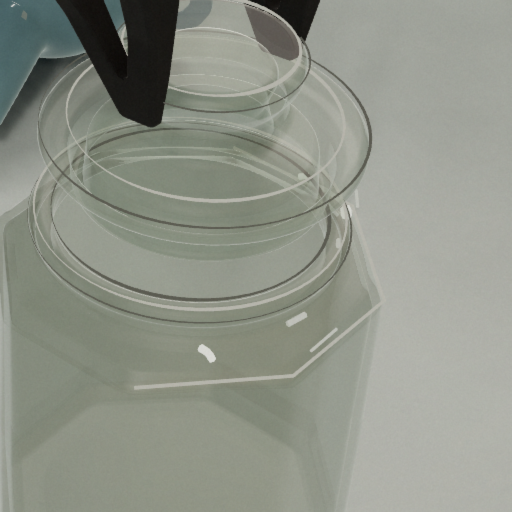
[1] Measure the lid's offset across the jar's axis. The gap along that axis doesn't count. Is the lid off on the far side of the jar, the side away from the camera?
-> Yes

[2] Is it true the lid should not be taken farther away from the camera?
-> Yes

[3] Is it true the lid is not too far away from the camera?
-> No

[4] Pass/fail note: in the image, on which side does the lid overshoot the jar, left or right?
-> Right

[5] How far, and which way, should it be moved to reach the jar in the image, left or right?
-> 2.5 mm left
